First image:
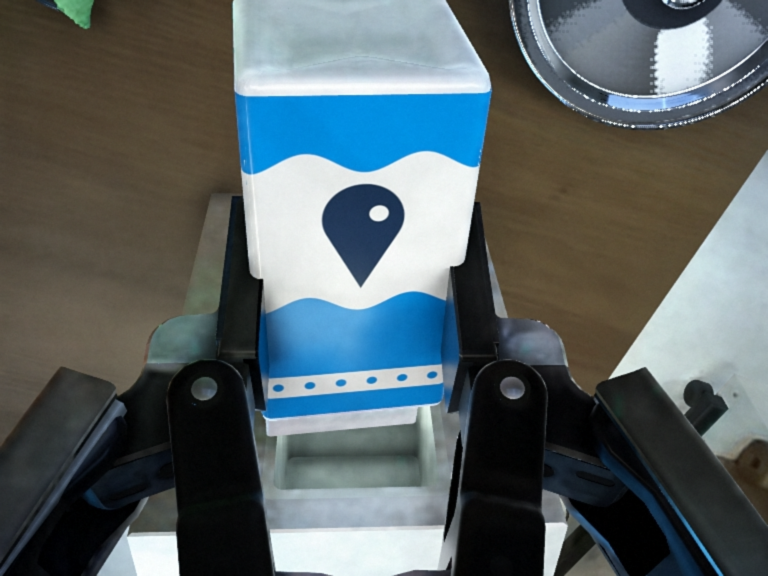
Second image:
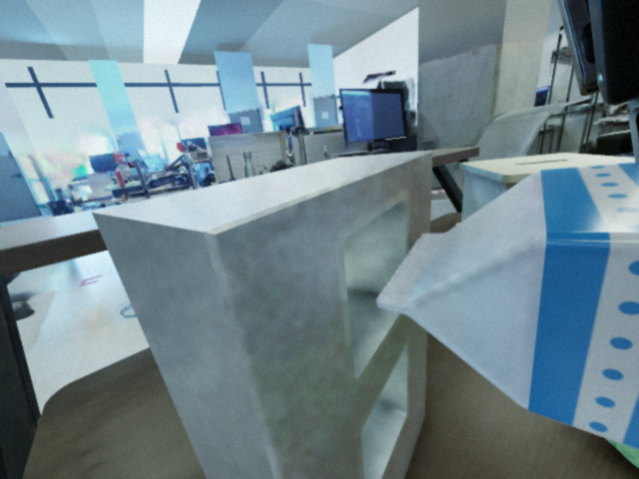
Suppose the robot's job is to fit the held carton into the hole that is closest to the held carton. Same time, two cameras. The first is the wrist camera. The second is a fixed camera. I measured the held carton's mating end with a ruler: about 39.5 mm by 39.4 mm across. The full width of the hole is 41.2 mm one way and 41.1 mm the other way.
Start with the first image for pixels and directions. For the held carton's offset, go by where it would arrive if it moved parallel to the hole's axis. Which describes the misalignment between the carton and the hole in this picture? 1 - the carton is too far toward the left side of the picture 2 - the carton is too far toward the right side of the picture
1
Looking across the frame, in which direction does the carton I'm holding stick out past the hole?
To the left.
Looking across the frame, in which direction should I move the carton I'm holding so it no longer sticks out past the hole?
To the right.
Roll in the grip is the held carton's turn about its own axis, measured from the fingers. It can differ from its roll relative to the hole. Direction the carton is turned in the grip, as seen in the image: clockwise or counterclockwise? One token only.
counterclockwise
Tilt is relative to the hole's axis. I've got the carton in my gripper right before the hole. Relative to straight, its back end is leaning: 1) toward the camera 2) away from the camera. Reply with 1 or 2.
1
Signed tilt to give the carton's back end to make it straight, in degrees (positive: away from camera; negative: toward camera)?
+4°
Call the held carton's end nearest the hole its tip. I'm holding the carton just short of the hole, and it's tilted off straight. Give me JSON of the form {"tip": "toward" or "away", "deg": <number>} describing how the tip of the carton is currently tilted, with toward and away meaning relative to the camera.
{"tip": "away", "deg": 4}
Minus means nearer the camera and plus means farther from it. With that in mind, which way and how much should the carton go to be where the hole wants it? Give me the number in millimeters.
+4.6 mm
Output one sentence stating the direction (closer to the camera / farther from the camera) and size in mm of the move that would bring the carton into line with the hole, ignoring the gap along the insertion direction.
Move it 4.6 mm farther from the camera.
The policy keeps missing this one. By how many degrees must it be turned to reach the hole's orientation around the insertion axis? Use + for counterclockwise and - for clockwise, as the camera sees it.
-6°
